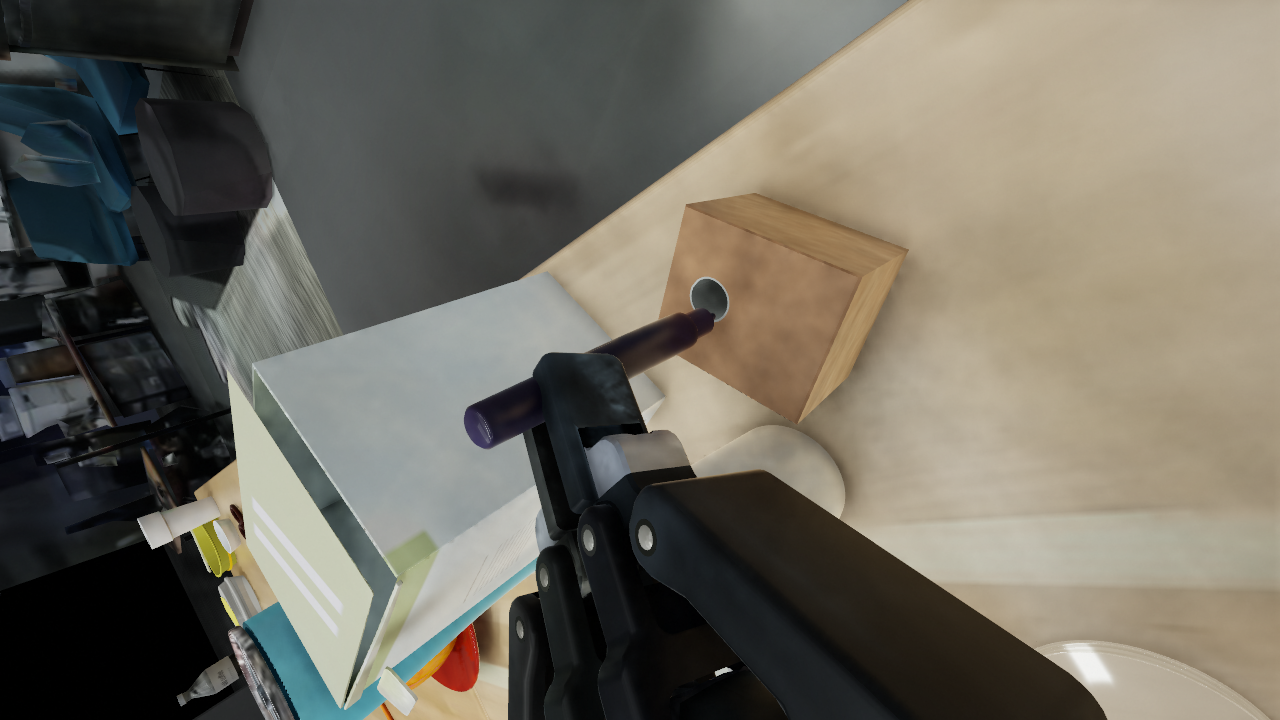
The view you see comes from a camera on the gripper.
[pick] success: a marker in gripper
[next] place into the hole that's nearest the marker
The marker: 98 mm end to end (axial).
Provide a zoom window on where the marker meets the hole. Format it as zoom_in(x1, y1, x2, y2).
zoom_in(630, 260, 770, 400)
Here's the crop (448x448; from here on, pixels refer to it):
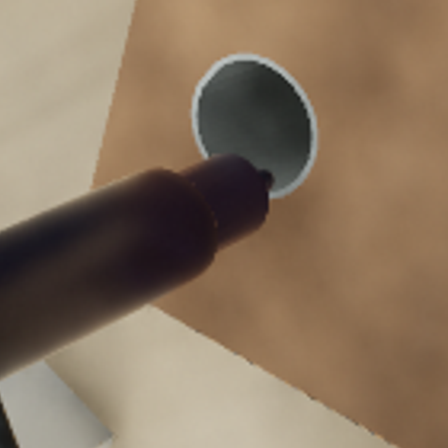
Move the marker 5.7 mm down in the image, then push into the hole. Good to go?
No. That move goes the wrong way. Move the marker 5.7 mm up in the image. Then push it straight in.
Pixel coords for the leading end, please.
(268, 177)
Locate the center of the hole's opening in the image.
(253, 127)
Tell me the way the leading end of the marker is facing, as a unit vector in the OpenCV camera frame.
[0.62, -0.31, 0.72]
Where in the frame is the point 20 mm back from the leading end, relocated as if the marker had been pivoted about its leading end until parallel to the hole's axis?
(162, 226)
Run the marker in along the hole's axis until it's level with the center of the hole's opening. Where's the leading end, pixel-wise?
(274, 174)
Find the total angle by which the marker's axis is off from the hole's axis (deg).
1
